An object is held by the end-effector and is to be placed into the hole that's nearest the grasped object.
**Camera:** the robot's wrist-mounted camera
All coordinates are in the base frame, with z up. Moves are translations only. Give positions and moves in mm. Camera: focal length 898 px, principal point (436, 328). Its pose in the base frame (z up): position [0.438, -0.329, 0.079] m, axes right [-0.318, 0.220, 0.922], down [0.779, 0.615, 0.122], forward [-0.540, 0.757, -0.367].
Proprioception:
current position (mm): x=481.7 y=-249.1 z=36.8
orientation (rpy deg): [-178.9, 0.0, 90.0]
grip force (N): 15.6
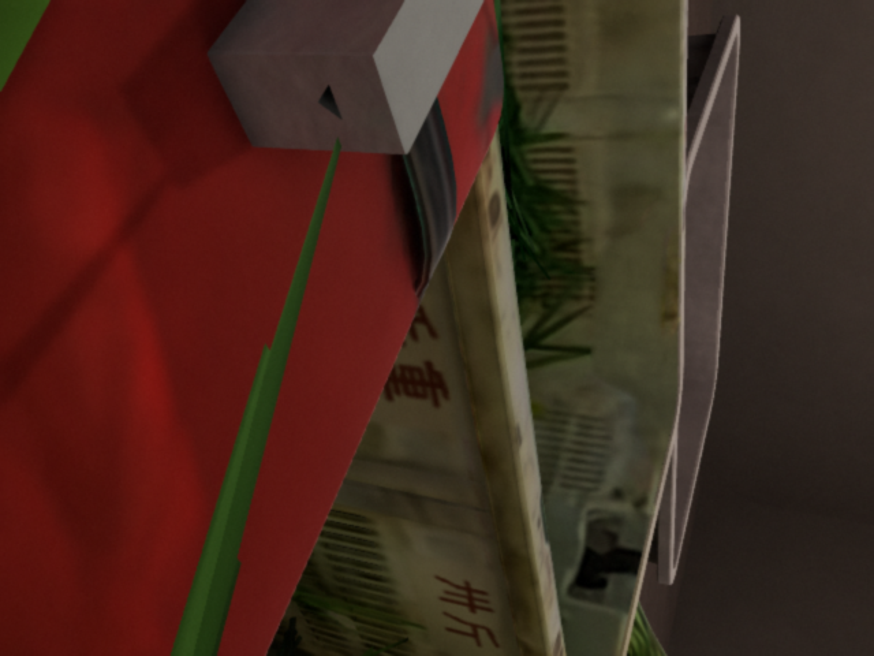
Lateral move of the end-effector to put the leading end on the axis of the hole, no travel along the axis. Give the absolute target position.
x=481.7 y=-253.3 z=34.8

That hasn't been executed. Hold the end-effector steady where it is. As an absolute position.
x=481.7 y=-249.1 z=36.8
